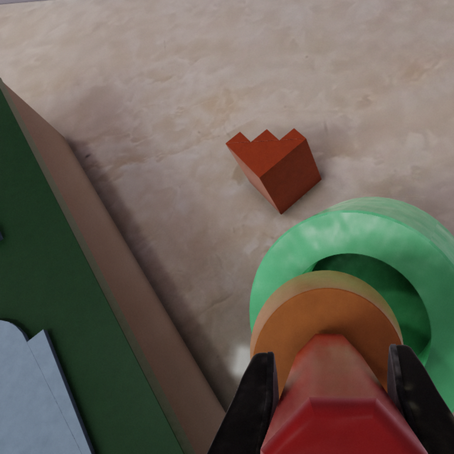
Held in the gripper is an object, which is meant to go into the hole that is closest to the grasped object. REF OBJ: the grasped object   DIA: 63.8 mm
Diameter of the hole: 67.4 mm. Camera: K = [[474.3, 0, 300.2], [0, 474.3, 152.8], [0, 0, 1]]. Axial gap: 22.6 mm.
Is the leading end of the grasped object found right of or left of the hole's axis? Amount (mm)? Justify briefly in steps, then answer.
Leading end at (326, 349), hole at (354, 326)
Gap along the axis ≈ 22.6 mm
Pushed straight in, it lands at (340, 328)
Its miss has a component of 14.4 px left
Scale that way ≈ 2.15 px/mm
Offset = 14.4 / 2.15 = 6.7 mm
=> 6.7 mm left
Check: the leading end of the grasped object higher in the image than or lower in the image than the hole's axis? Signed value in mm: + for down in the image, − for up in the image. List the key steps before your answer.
Leading end at (326, 349), hole at (354, 326)
Gap along the axis ≈ 22.6 mm
Pushed straight in, it lands at (340, 328)
Its miss has a component of 3.7 px down in the image
Scale that way ≈ 2.15 px/mm
Offset = 3.7 / 2.15 = 1.7 mm
=> 1.7
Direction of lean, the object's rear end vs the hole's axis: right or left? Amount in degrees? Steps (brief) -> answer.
Leading end at (326, 349)
50 mm back along its center line: (328, 367)
If it were straight, that would be at (281, 415)
The difference has a component of 43.1 px right
At about 3.04 px/mm, that's 43.1 / 3.04 = 14.2 mm
Its rear end leans asin(14.2 / 50) = 16° that way, so its leading end points left
=> 16 degrees right
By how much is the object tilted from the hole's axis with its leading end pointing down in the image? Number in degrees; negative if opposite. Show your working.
Leading end at (326, 349)
50 mm back along its center line: (328, 367)
If it were straight, that would be at (281, 415)
The difference has a component of 49.2 px up in the image
At about 3.11 px/mm, that's 49.2 / 3.11 = 15.8 mm
Its rear end leans asin(15.8 / 50) = 18° that way, so its leading end points down in the image
=> 18
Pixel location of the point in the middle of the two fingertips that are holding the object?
(332, 374)
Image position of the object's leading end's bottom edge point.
(326, 435)
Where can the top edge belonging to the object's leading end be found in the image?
(326, 270)
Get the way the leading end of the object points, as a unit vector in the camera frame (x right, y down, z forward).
[0.04, 0.28, 0.96]
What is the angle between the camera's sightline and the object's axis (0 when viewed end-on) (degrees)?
6
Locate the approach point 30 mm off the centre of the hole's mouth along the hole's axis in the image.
(337, 355)
